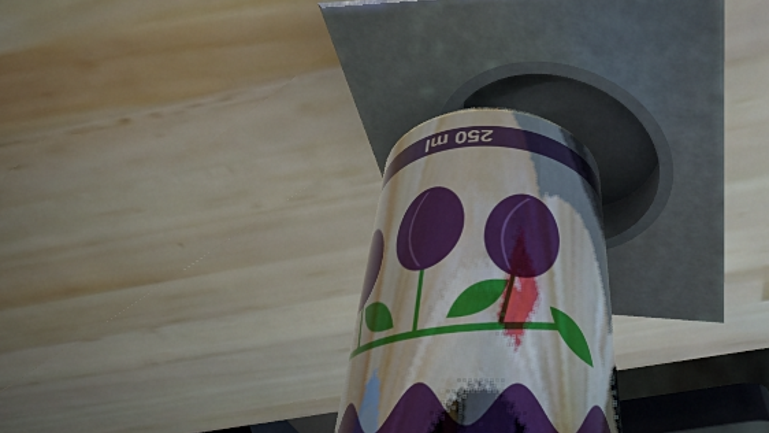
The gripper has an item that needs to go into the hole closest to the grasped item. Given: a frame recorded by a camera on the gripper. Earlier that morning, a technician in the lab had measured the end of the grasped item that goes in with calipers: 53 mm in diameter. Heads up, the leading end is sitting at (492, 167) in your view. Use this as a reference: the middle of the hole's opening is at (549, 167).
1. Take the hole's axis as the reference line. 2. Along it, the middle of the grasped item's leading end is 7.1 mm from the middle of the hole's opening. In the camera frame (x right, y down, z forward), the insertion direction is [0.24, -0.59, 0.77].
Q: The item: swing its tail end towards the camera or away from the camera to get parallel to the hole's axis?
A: Towards

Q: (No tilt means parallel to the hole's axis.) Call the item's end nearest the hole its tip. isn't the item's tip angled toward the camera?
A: yes

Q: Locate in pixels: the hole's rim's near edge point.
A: (583, 82)

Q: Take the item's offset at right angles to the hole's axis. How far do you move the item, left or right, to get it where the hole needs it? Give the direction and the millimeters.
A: 13.6 mm right

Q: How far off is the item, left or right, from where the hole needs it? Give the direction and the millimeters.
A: 13.6 mm left

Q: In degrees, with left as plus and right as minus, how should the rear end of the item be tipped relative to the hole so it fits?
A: +15°

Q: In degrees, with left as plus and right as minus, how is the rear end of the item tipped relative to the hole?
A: -15°

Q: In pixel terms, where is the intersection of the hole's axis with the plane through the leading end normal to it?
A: (543, 184)

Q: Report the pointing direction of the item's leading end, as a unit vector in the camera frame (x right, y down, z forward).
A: [0.02, -0.74, 0.67]

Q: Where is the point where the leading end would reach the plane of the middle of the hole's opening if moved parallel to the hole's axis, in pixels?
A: (499, 150)

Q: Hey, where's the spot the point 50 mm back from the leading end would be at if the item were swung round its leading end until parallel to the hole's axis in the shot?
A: (426, 326)

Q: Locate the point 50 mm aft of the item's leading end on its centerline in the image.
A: (483, 357)

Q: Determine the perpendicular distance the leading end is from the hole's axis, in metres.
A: 0.0136 m
